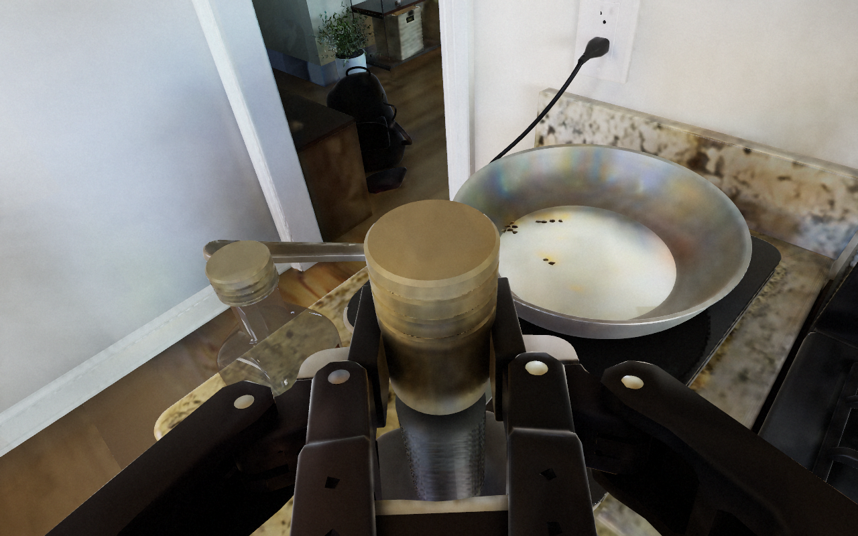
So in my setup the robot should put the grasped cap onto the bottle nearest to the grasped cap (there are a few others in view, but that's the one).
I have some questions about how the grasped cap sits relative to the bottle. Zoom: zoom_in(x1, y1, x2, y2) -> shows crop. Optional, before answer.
zoom_in(310, 170, 620, 480)
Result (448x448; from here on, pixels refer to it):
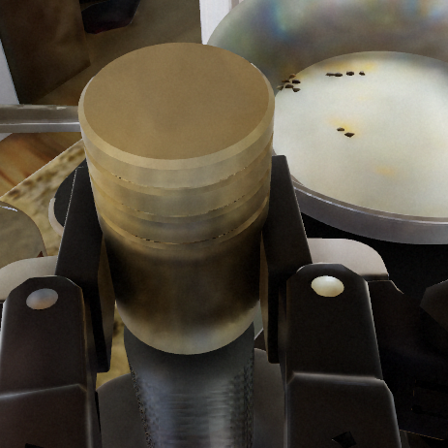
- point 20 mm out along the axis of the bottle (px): (182, 276)
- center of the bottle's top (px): (188, 330)
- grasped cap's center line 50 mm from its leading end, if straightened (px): (169, 103)
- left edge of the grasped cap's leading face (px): (115, 296)
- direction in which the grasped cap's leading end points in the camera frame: [0.05, 0.74, 0.67]
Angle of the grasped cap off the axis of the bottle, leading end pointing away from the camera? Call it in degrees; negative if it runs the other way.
-1
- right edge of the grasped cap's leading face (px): (260, 282)
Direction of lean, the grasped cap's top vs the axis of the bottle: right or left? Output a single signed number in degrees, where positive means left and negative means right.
-1
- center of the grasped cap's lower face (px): (188, 289)
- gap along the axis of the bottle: 14.7 mm
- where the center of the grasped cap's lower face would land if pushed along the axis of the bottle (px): (192, 328)
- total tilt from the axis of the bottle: 1°
